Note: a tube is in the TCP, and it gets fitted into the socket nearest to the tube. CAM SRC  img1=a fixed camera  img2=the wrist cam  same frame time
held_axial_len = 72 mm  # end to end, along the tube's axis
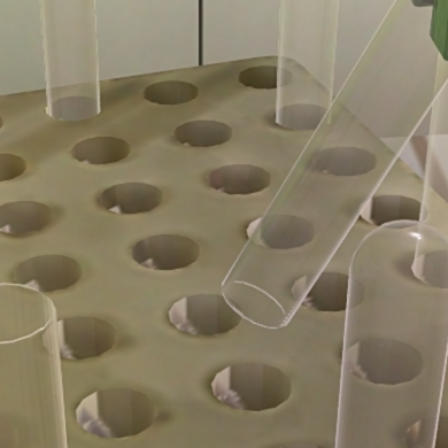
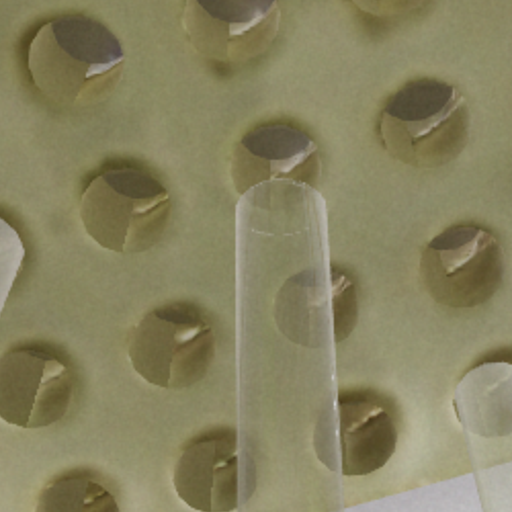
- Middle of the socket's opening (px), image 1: [251, 386]
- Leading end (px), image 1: [254, 304]
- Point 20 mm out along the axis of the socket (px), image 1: [255, 275]
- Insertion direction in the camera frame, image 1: [0.07, 0.79, 0.61]
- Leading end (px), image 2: [281, 207]
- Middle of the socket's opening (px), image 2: [276, 168]
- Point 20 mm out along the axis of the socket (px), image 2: [277, 223]
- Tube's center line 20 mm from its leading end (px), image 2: [285, 336]
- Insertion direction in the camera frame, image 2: [-0.06, -0.36, 0.93]
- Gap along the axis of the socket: 14.6 mm
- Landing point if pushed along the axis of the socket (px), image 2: [280, 168]
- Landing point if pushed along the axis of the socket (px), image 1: [251, 384]
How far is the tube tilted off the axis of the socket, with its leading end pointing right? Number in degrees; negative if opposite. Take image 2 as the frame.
-1
